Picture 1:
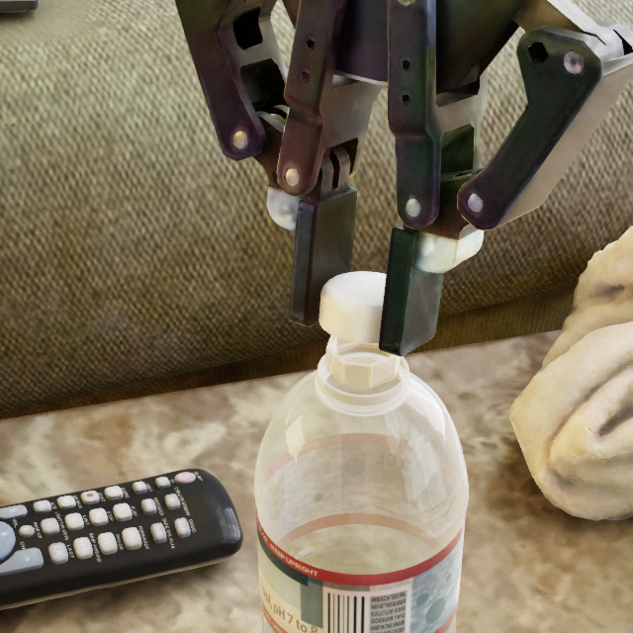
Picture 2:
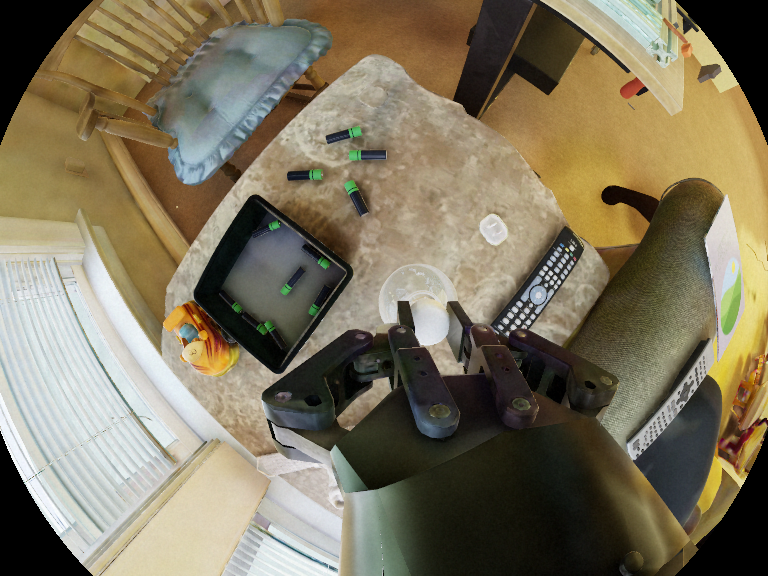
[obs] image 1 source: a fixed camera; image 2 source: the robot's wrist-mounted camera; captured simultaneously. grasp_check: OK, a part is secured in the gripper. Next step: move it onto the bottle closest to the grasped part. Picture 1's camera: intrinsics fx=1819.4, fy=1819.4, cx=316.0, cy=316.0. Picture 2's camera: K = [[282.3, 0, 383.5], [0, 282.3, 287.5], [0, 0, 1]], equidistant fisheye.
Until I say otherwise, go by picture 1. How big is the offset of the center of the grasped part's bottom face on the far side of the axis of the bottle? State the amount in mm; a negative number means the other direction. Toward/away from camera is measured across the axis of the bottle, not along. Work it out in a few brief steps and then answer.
Leading end at (365, 323), bottle at (363, 344)
Gap along the axis ≈ 5.8 mm
Pushed straight on, it lands at (365, 339)
Its miss has a component of 4.9 px further from the camera
Scale that way ≈ 2.1 px/mm
Offset = 4.9 / 2.1 = 2.3 mm
=> 2.3
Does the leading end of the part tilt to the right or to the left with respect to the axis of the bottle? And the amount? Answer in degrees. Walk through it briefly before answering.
Leading end at (365, 323)
10 mm back along its center line: (367, 291)
If it were straight, that would be at (366, 294)
The difference has a component of 1.4 px to the right
At about 3.54 px/mm, that's 1.4 / 3.54 = 0.4 mm
Its back end leans asin(0.4 / 10) = 2° that way, so its leading end points to the left
=> 2° left
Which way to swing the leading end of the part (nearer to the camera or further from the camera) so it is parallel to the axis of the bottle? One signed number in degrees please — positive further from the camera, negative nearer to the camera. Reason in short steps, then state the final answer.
If it were straight, the part would be seen about 54° from end-on
It's seen about 65° from end-on
Its back end leans 65 - 54 = 11° further from the camera, so its leading end points nearer to the camera
=> 11
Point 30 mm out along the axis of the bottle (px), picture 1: (365, 257)
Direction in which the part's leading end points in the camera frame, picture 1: [-0.05, 0.90, 0.43]
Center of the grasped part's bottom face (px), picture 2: (426, 319)
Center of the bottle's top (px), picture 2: (424, 314)
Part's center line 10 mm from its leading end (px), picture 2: (429, 325)
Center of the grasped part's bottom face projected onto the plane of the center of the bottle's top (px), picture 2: (425, 317)
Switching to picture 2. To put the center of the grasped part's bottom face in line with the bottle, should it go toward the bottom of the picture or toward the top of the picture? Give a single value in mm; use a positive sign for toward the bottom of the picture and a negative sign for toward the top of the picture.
-2.3
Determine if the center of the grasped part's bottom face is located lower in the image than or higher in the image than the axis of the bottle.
Lower
